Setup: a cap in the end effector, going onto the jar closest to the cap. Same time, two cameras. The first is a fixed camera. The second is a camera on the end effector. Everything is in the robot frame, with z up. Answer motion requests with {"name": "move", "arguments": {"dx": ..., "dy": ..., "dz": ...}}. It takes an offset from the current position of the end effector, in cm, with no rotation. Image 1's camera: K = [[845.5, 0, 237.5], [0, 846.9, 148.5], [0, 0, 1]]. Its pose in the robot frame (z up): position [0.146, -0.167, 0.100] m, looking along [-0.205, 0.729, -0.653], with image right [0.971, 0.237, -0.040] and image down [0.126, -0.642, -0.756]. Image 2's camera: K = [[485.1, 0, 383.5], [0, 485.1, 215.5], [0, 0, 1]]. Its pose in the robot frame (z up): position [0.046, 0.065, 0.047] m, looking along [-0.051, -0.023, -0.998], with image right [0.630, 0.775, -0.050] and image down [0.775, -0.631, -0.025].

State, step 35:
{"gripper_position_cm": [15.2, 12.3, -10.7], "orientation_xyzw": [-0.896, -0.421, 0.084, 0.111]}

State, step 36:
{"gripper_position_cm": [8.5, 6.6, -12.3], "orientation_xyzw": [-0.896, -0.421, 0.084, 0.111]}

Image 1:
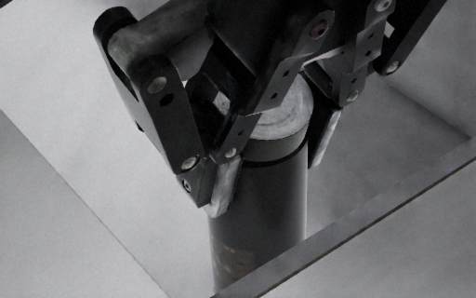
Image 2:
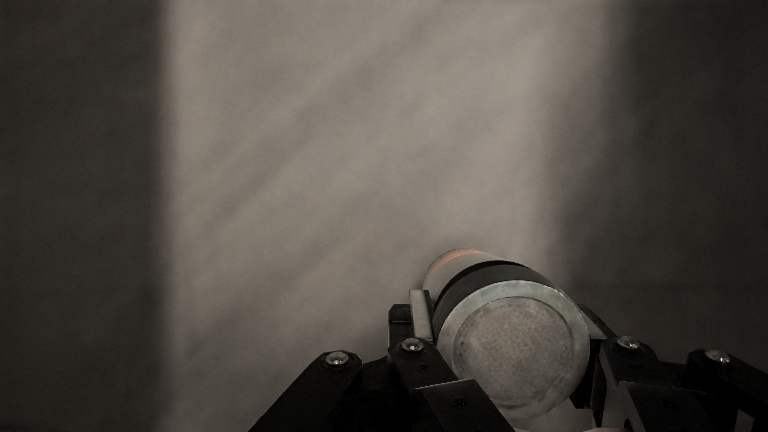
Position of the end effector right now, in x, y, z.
[8.5, 6.6, -12.3]
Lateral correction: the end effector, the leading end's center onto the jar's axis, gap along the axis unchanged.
{"name": "move", "arguments": {"dx": 0.0, "dy": 0.0, "dz": 0.0}}
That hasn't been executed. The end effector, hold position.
{"name": "move", "arguments": {"dx": 0.0, "dy": 0.0, "dz": 0.0}}
